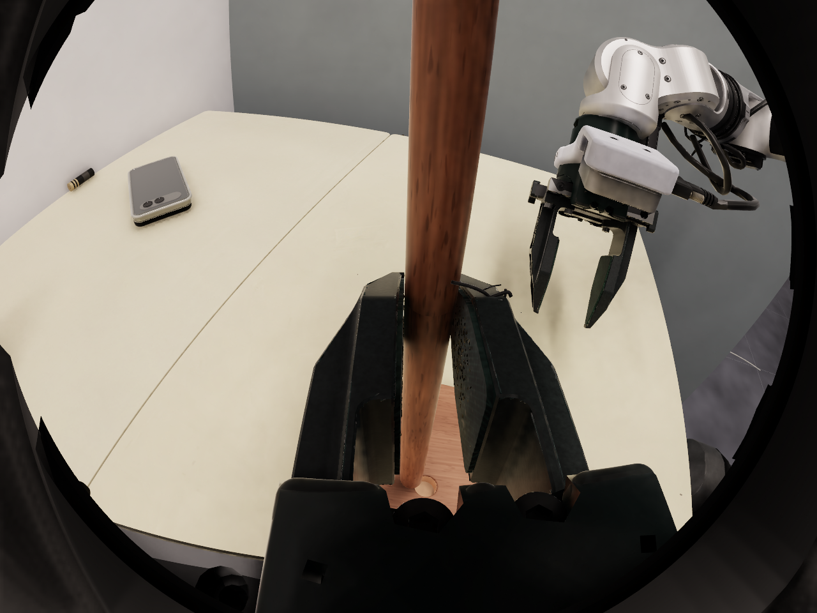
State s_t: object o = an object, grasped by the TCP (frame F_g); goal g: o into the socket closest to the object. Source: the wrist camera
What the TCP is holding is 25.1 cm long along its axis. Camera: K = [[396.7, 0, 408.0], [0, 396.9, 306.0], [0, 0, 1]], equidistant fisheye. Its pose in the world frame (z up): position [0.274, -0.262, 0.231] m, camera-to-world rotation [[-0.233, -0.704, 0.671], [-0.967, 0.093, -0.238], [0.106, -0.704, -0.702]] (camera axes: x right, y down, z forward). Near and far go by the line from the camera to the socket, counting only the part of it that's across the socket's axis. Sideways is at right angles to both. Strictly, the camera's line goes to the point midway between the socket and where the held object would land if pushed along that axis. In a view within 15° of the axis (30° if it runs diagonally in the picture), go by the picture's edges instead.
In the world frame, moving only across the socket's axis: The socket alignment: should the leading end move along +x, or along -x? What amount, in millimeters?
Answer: -x, 5.0 mm
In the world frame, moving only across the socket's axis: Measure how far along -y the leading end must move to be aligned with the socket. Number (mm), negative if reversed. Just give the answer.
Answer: +7.6
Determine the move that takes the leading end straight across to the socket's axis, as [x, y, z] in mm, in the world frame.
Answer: [-5.0, -7.6, 0.0]
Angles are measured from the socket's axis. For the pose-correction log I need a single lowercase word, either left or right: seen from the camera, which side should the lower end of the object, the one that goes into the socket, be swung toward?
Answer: left
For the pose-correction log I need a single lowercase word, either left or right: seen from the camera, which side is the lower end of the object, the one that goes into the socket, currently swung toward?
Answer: right
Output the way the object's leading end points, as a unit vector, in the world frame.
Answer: [0.06, -0.10, -0.99]
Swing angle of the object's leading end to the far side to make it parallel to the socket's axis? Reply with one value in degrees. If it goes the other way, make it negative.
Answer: -6
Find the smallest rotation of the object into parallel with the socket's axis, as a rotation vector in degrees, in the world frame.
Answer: [6, 4, 0]
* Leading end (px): [411, 478]
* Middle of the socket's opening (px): [425, 485]
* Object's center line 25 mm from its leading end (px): [412, 465]
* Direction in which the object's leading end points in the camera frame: [-0.02, 0.64, 0.76]
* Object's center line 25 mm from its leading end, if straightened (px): [416, 461]
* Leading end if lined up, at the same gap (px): [426, 484]
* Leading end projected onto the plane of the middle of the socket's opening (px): [410, 480]
